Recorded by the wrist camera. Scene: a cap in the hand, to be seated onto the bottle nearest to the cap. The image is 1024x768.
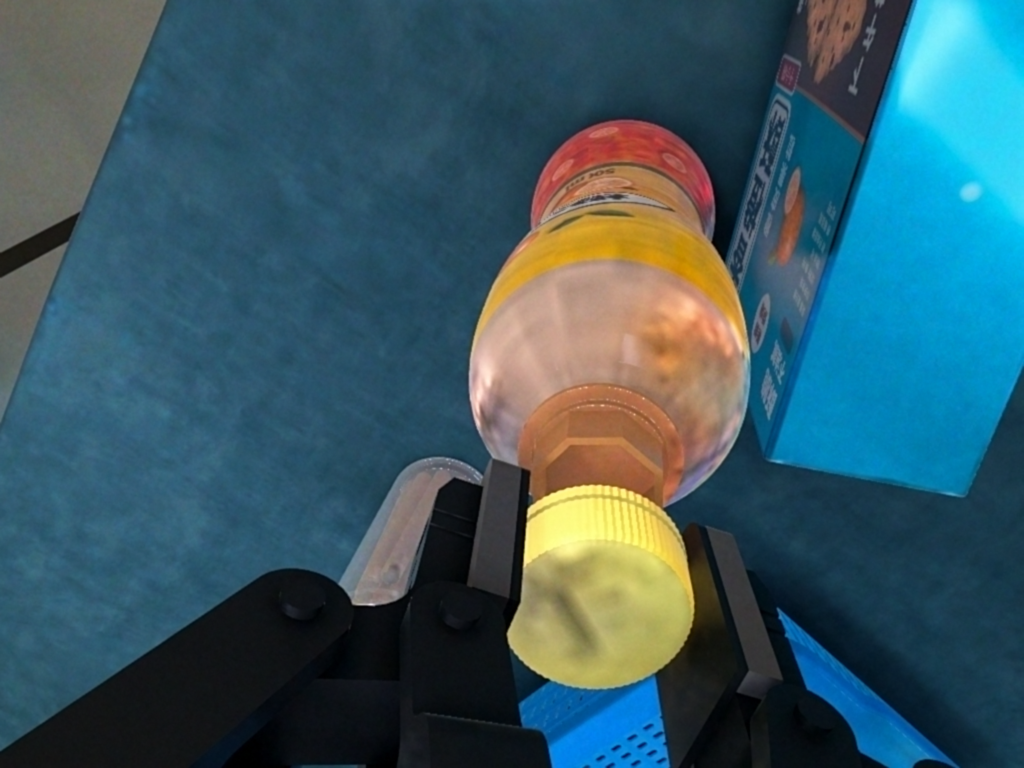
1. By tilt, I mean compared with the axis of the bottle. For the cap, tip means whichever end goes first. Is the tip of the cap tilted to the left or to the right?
The tip is tilted to the left.
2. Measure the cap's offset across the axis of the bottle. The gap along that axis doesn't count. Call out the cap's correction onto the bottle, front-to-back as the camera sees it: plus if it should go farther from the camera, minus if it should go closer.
-4 mm
